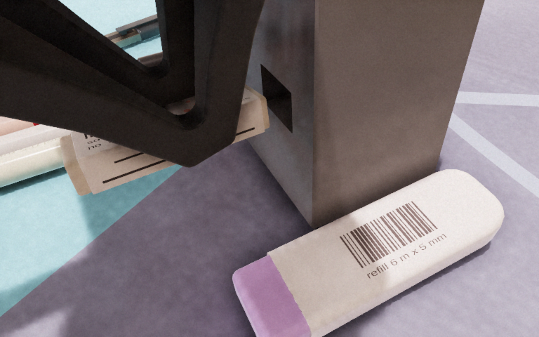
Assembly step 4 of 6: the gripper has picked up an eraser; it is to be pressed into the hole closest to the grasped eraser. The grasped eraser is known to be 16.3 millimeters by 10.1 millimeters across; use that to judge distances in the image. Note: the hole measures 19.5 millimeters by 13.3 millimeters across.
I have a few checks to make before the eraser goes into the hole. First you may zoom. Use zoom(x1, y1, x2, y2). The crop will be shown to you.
zoom(0, 0, 320, 320)
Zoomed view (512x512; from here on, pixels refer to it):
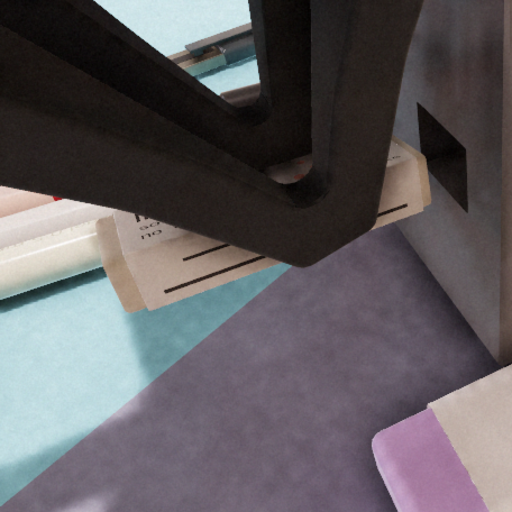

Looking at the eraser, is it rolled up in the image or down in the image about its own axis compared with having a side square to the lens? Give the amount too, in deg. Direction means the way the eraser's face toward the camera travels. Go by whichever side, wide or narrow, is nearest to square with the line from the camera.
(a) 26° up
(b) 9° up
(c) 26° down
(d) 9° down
c

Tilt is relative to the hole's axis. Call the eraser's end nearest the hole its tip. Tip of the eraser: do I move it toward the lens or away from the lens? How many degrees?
Toward the lens, 3°

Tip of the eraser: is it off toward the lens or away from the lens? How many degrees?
Away from the lens, 3°

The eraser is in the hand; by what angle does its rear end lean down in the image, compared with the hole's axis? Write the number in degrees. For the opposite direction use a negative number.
+1

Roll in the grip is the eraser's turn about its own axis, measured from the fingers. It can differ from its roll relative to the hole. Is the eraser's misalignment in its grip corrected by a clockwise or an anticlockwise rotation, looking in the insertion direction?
Clockwise

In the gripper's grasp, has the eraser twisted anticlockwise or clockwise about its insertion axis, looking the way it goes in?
Anticlockwise

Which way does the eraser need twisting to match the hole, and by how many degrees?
Clockwise, 8°

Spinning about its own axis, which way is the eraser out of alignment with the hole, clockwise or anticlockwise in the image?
It's out anticlockwise.

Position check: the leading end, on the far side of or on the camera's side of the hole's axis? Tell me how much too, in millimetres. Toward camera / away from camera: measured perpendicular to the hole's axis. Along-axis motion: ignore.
Far side, 0.4 mm

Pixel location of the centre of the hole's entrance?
[441, 156]

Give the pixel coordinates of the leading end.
[409, 165]

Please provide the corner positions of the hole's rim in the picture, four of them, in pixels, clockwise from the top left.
[416, 100], [466, 148], [468, 214], [421, 162]

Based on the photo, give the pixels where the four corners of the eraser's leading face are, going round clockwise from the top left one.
[387, 128], [427, 154], [433, 205], [394, 174]

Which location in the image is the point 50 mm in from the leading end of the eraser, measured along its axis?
[116, 264]

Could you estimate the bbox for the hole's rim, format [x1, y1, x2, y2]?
[416, 100, 468, 214]

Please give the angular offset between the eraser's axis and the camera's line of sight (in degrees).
69°

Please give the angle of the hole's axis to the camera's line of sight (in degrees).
69°

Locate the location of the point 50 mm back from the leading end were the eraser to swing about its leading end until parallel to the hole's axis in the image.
[115, 256]

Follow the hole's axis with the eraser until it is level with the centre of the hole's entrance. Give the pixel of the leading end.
[440, 155]

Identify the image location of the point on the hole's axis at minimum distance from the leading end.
[410, 166]
